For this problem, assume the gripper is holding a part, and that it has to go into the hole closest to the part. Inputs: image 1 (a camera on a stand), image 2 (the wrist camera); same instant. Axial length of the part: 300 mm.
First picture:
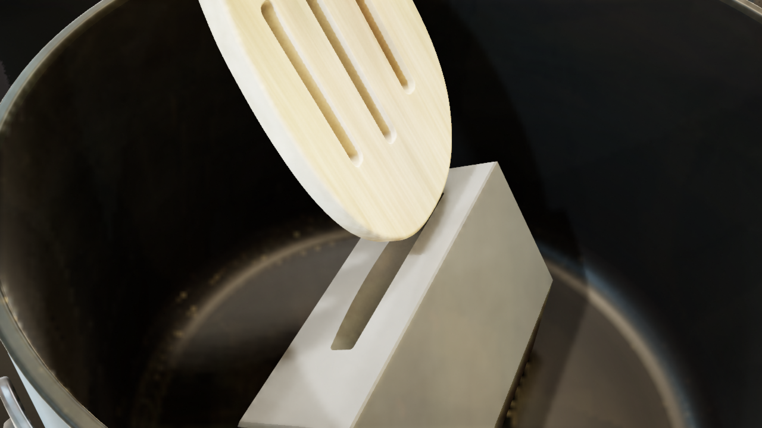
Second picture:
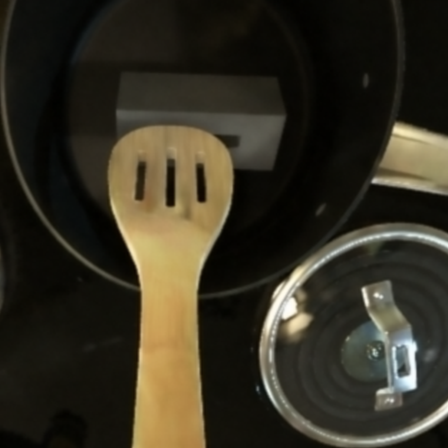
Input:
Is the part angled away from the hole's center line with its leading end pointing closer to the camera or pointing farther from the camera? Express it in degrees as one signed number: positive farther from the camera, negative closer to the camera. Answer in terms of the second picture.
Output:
0

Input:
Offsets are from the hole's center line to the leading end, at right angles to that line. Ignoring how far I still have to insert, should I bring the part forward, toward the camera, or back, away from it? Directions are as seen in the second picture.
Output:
I should bring it back.

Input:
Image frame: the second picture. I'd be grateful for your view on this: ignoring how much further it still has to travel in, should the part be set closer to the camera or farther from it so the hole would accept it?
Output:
farther

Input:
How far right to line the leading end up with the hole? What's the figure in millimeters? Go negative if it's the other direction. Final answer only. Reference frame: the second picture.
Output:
+9.3

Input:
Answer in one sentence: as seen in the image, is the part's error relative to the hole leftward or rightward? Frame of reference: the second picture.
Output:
Its error is leftward.
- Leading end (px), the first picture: [425, 212]
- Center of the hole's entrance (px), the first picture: [387, 264]
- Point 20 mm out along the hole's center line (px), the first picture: [349, 199]
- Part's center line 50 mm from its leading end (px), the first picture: [326, 27]
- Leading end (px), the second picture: [171, 129]
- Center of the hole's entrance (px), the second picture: [189, 141]
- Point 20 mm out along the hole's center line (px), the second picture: [190, 162]
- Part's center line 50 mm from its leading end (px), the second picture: [171, 186]
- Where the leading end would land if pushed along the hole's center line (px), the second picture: [171, 123]
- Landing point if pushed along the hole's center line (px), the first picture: [436, 234]

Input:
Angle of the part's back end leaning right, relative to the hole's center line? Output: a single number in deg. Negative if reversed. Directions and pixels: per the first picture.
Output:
0

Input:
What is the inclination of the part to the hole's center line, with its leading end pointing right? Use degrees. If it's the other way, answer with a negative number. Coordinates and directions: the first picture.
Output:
0
